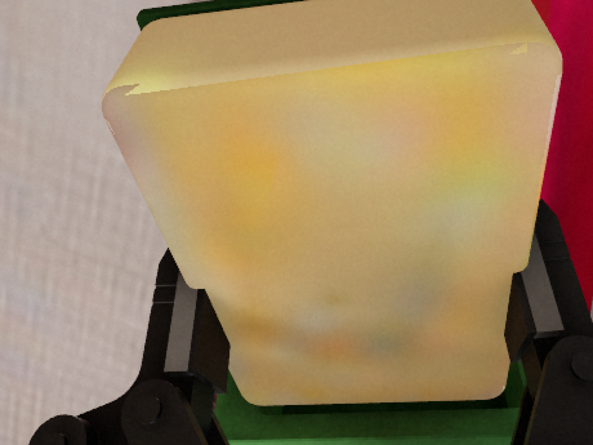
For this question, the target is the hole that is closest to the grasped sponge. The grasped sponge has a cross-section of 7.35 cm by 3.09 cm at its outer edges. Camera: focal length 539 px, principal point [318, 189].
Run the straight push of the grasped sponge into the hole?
No. Shift the grasped sponge 4.6 mm right. Then slide it straight in.
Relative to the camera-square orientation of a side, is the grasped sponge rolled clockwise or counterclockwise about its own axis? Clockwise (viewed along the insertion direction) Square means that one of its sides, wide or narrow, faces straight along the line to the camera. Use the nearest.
Clockwise
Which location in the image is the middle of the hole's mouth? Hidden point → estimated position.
[385, 358]
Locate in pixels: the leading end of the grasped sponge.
[369, 356]
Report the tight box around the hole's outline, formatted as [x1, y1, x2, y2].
[256, 305, 528, 415]
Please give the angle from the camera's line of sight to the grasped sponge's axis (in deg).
30 degrees
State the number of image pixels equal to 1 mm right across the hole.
3.3
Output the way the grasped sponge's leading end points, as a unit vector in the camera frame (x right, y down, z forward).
[0.14, 0.73, 0.67]
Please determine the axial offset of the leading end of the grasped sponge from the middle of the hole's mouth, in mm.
1.8 mm
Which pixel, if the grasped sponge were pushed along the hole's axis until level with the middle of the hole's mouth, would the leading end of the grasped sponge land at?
[370, 359]
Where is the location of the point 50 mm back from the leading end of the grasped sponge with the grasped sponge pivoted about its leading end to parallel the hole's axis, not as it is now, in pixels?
[351, 245]
